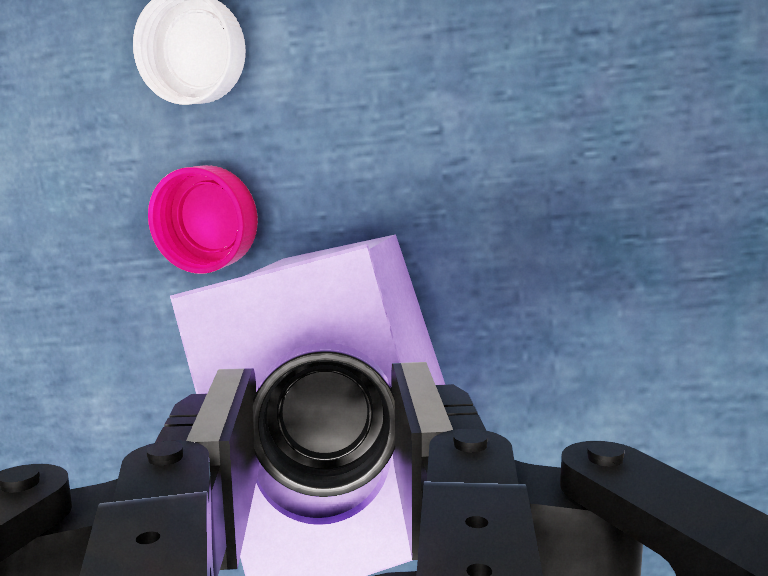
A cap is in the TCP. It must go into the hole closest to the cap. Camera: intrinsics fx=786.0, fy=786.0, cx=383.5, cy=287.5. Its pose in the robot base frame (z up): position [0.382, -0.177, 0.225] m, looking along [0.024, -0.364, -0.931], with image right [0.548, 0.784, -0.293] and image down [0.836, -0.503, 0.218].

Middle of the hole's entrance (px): [321, 453]
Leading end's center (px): [325, 410]
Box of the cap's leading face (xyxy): [254, 341, 394, 477]
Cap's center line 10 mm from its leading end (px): [324, 424]
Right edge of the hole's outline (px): [391, 451]
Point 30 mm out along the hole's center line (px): [332, 478]
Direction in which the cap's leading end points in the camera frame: [-0.07, -0.12, 0.99]
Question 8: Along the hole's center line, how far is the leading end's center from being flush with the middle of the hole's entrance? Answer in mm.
Unclear when looking along the axis: roughly 0 to 12 mm. A look from the side would help.
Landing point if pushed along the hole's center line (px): [323, 407]
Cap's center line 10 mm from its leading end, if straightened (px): [328, 415]
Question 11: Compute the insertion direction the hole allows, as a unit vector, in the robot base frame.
[0.00, -0.50, -0.87]
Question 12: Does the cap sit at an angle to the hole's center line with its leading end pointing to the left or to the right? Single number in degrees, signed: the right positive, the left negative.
4
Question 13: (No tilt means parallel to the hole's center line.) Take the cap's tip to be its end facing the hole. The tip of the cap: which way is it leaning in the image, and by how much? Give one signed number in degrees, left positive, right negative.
-4°
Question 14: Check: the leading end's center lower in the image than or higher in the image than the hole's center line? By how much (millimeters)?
Higher, 9.6 mm
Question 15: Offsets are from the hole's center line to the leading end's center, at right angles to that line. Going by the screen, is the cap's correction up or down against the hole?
The correction is down on the screen.
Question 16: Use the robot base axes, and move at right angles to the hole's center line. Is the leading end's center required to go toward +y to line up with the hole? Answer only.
No
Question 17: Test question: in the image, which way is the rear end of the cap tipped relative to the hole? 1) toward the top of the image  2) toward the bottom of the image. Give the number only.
2
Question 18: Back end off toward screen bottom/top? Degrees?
Toward screen bottom, 11°
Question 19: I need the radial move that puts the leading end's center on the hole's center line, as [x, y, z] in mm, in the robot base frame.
[7.8, -4.8, 2.8]
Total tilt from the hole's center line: 11°
